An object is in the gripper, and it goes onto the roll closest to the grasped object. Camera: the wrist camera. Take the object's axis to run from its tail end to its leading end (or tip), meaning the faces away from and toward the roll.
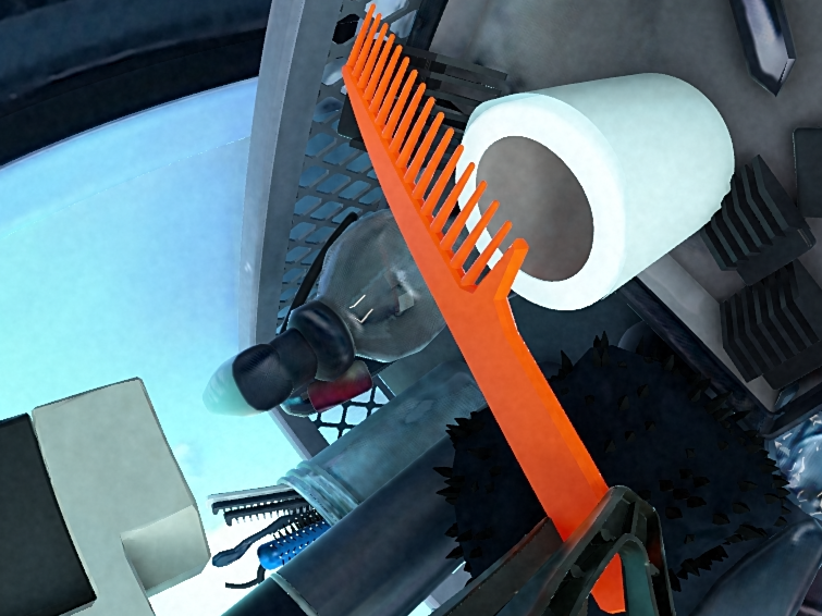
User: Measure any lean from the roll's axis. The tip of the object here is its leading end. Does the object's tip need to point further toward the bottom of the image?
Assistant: No
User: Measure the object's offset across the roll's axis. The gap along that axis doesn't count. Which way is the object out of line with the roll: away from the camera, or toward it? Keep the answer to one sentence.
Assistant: It is out of line toward the camera.
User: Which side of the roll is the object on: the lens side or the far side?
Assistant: the lens side
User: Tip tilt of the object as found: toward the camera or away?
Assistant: As found, the tip is tilted 4° toward the camera.
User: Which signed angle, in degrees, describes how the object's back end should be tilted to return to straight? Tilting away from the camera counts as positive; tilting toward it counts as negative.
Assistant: -4°
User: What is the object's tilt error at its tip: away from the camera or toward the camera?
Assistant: The tip is off by 4° toward the camera.
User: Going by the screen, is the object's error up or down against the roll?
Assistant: The error is down on the screen.
